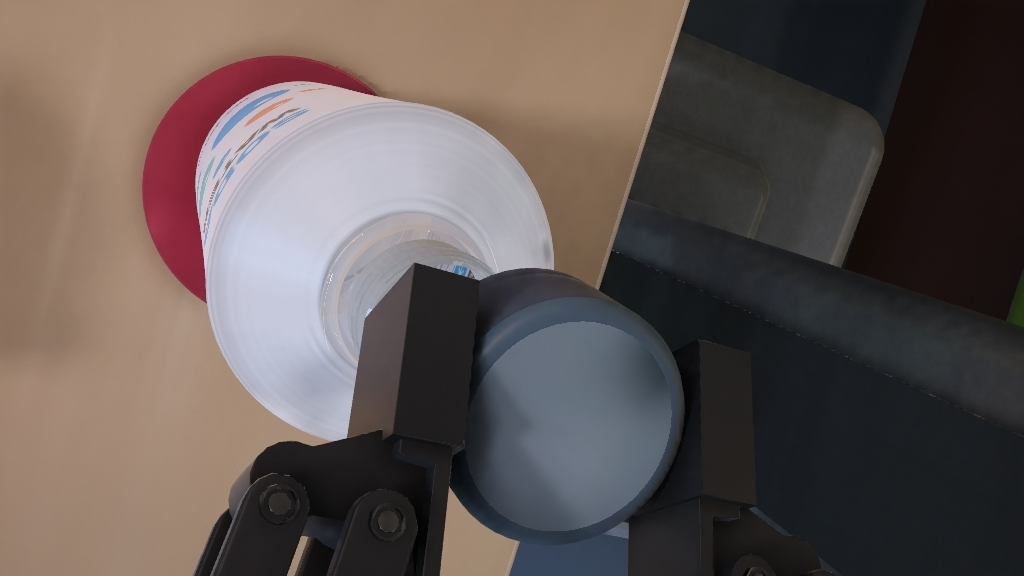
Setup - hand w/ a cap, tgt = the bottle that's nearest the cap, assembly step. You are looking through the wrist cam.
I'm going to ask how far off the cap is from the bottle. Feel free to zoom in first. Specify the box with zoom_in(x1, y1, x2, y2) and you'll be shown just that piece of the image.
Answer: zoom_in(260, 80, 730, 550)
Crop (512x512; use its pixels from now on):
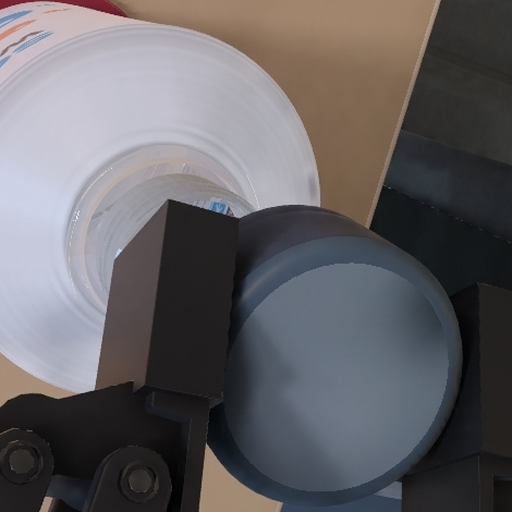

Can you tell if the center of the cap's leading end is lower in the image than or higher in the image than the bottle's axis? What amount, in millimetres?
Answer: higher, 0.1 mm

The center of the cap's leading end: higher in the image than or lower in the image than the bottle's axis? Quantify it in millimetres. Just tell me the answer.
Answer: higher, 0.1 mm

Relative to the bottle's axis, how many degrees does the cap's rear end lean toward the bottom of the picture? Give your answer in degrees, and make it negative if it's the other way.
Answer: -1

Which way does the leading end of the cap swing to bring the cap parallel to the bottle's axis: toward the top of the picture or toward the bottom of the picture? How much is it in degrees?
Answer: up, 1 deg

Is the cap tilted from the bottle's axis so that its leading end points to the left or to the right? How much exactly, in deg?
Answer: right, 1 deg
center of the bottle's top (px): (199, 277)
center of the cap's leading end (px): (286, 329)
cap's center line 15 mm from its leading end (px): (330, 371)
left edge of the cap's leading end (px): (160, 342)
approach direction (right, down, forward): [-0.32, -0.22, 0.92]
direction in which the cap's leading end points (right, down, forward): [-0.30, -0.21, 0.93]
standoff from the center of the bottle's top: 24.9 mm
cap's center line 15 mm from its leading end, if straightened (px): (332, 372)
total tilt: 1 deg
